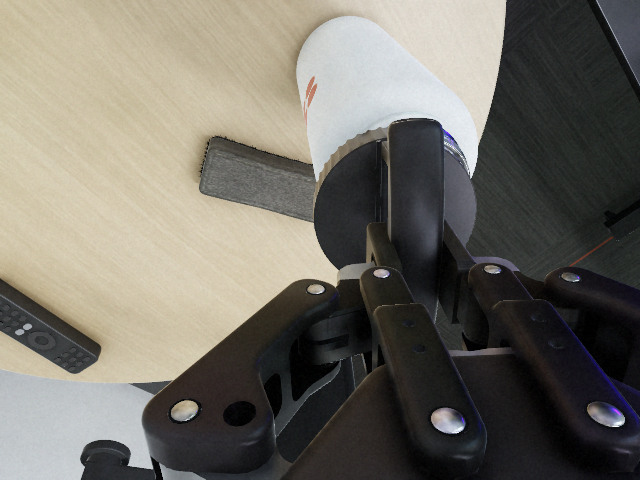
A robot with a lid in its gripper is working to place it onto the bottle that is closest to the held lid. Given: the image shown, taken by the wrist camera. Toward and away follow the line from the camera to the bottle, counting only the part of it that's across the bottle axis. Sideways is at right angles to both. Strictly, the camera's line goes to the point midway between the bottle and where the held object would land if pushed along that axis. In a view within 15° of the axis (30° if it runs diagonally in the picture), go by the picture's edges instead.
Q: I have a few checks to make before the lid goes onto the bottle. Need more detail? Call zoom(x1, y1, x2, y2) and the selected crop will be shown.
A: zoom(200, 40, 510, 350)
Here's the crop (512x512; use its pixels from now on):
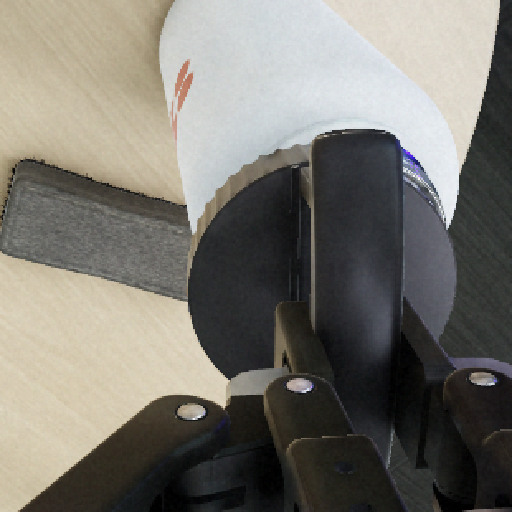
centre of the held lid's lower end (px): (310, 265)
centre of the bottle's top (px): (352, 252)
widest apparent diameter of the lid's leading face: 249 px
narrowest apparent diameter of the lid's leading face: 227 px
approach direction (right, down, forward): [-0.09, -0.56, 0.82]
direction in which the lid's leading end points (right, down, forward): [-0.01, -0.42, 0.91]
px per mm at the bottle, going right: 3.5
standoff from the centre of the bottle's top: 12.7 mm
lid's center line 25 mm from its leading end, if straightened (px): (331, 314)
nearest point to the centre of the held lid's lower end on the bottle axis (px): (364, 273)
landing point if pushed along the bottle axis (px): (300, 244)
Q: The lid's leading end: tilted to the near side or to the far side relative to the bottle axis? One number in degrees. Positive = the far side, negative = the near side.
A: +10
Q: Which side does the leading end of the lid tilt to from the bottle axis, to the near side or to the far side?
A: far side
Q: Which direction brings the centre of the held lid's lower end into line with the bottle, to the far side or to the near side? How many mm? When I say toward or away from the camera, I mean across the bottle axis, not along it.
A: far side, 10.5 mm
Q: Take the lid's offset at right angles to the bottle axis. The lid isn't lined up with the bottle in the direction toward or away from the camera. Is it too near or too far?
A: Too near
